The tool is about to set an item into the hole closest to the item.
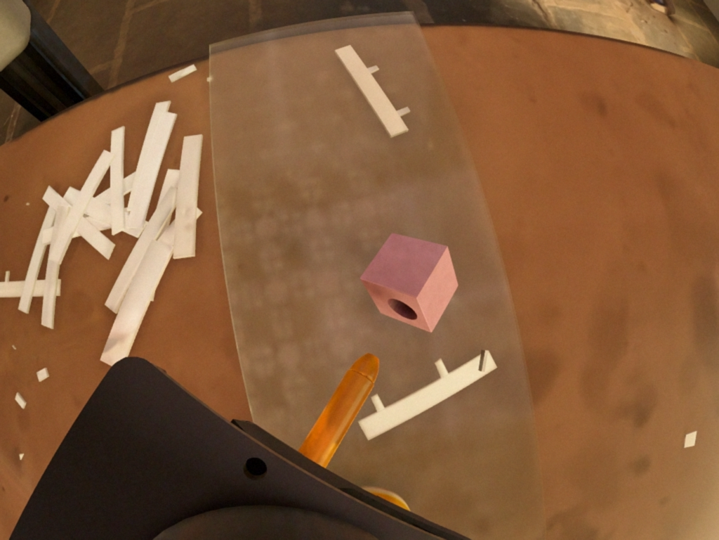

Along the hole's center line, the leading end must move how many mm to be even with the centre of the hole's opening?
27 mm
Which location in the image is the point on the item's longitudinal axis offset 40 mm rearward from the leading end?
(327, 432)
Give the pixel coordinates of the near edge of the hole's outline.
(405, 303)
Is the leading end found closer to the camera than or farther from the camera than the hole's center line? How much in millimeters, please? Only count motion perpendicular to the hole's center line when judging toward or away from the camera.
0 mm
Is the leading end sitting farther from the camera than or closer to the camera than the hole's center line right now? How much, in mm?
0 mm
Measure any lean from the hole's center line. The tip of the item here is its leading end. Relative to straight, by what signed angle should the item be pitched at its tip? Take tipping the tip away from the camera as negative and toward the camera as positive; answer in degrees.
+4.2°
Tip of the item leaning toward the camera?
No
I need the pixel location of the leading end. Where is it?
(372, 356)
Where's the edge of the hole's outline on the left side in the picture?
(387, 300)
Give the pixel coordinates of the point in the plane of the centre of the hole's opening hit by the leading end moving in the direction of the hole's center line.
(402, 309)
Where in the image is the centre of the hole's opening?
(402, 309)
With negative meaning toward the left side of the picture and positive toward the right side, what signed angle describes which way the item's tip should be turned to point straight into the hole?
+3.1°
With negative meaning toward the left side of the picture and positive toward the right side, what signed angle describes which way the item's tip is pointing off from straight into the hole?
-3.1°
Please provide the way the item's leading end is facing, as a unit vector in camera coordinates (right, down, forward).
[0.49, -0.75, 0.45]
